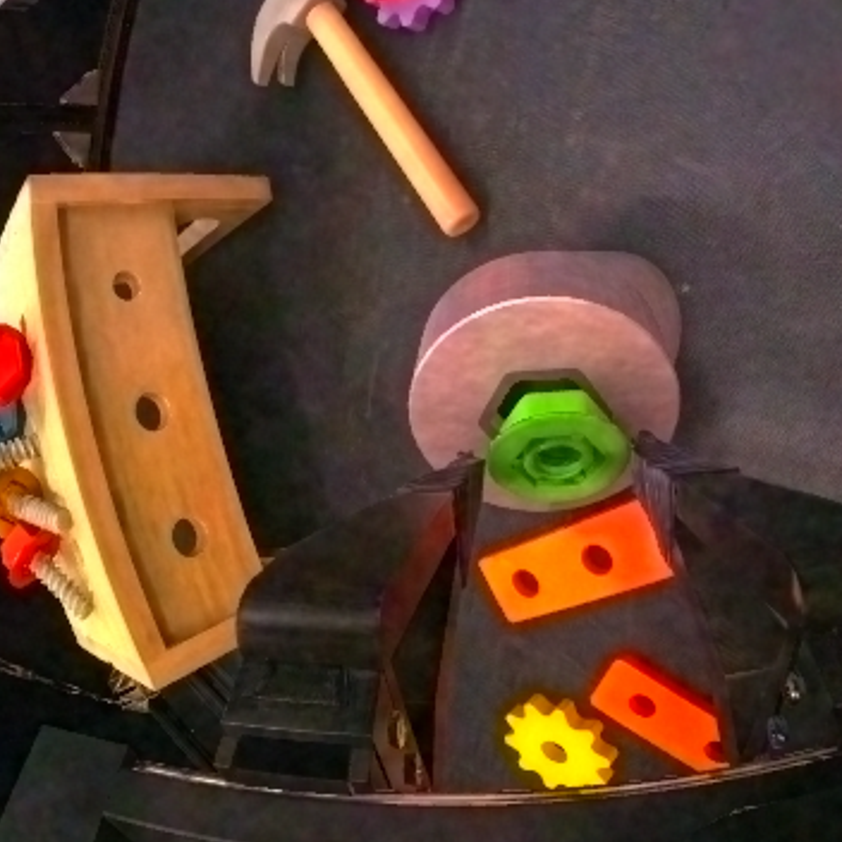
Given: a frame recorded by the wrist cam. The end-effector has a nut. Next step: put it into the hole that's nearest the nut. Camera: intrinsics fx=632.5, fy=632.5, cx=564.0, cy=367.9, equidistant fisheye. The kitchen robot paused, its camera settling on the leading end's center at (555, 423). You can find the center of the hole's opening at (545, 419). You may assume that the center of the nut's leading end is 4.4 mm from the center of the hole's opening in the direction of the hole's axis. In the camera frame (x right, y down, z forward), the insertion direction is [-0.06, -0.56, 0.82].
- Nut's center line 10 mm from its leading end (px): (558, 455)
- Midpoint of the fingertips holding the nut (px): (557, 454)
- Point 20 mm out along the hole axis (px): (548, 473)
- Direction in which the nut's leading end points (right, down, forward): [-0.08, -0.70, 0.70]
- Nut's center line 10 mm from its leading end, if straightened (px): (557, 450)
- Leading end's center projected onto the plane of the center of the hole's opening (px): (554, 412)
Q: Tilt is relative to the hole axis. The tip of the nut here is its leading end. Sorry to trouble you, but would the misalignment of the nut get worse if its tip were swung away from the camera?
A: No
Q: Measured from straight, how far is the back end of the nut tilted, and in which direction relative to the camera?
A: 11°, away from the camera
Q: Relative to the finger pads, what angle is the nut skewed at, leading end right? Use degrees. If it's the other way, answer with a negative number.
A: -1
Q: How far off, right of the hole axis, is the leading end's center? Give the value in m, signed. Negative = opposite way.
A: +0.0024
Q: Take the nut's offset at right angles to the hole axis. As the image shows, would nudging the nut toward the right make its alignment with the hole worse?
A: Yes
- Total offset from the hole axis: 0.0031 m
